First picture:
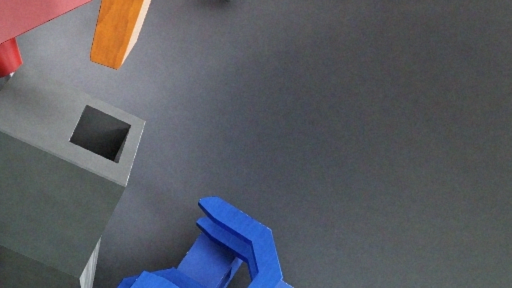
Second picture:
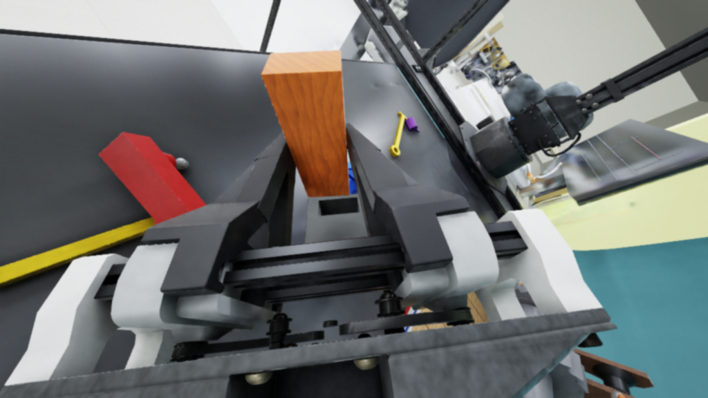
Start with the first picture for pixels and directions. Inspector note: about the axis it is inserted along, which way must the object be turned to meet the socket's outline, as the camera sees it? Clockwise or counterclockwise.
counterclockwise

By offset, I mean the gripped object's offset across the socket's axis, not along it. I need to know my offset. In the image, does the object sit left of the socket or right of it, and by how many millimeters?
Left of it, 8.1 mm

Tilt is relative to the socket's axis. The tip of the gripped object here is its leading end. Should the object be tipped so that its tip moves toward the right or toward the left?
Its tip should move toward the left.

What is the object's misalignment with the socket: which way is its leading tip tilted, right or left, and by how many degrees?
Right, 8.6 degrees

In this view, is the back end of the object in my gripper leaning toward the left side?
Yes

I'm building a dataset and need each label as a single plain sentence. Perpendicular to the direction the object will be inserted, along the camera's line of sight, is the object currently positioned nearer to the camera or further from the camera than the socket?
It is positioned further from the camera.

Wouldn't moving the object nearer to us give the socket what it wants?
Yes

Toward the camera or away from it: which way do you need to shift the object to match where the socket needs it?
Toward
